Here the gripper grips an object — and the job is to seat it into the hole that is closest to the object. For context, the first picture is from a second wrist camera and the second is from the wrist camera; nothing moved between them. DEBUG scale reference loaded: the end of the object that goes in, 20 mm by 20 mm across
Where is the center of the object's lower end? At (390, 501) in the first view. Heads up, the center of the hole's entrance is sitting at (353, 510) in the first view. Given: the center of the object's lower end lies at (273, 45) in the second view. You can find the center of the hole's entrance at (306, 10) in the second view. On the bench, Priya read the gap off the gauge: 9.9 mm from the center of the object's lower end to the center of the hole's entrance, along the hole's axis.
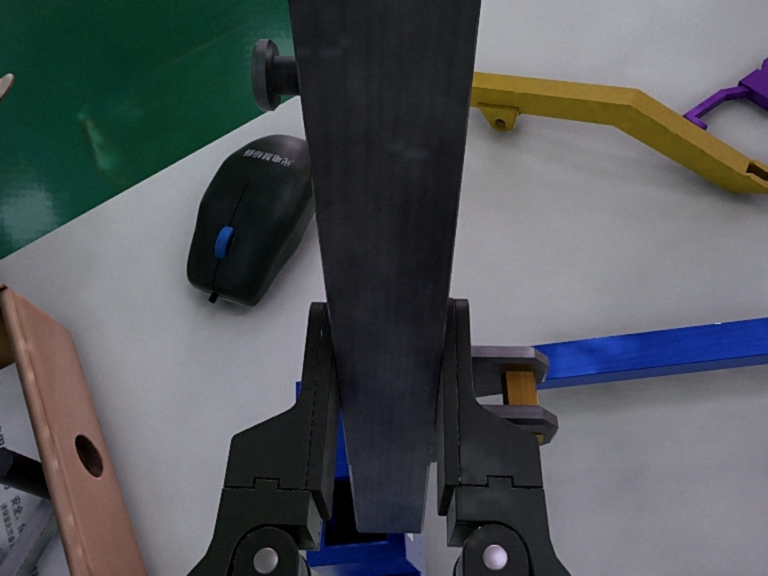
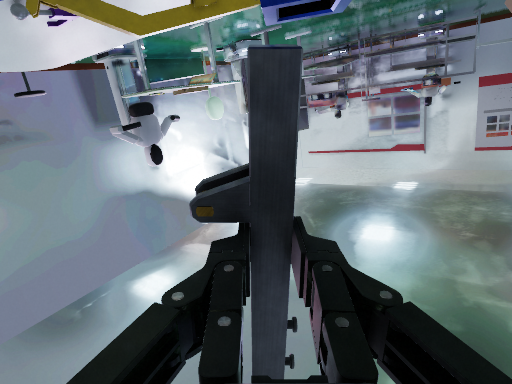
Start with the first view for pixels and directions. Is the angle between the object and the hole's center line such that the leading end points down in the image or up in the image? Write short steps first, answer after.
Leading end at (390, 501)
50 mm back along its center line: (389, 428)
If it were straight, that would be at (360, 461)
The difference has a component of 33.0 px up in the image
At about 4.0 px/mm, that's 33.0 / 4.0 = 8.2 mm
Its back end leans asin(8.2 / 50) = 9° that way, so its leading end points down in the image
=> down
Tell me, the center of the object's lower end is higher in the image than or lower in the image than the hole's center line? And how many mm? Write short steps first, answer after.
Leading end at (390, 501), hole at (353, 510)
Gap along the axis ≈ 9.9 mm
Pushed straight in, it lands at (394, 507)
Its miss has a component of 1.6 px up in the image
Scale that way ≈ 3.2 px/mm
Offset = 1.6 / 3.2 = 0.5 mm
=> 0.5 mm higher
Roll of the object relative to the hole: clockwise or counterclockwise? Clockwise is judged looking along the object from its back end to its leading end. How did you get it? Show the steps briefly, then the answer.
Across its leading end, its midline runs from (358, 500) to (422, 501)
Matched to the hole, that would run from (358, 502) to (422, 499)
So it's rolled about 4° clockwise
=> clockwise
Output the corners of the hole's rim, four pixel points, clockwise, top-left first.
(321, 480), (384, 473), (388, 541), (322, 547)
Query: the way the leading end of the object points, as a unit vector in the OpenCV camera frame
[0.01, 0.62, 0.79]
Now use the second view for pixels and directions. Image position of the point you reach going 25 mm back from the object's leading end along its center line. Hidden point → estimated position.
(272, 111)
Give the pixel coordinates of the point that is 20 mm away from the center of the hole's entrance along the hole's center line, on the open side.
(311, 67)
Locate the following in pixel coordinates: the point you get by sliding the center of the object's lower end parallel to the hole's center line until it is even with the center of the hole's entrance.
(270, 16)
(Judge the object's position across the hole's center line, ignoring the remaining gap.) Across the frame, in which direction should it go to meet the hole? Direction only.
right
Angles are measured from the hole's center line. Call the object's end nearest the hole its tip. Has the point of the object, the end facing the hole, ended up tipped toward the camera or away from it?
Toward the camera
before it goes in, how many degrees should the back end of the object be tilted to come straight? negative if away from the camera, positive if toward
+9°
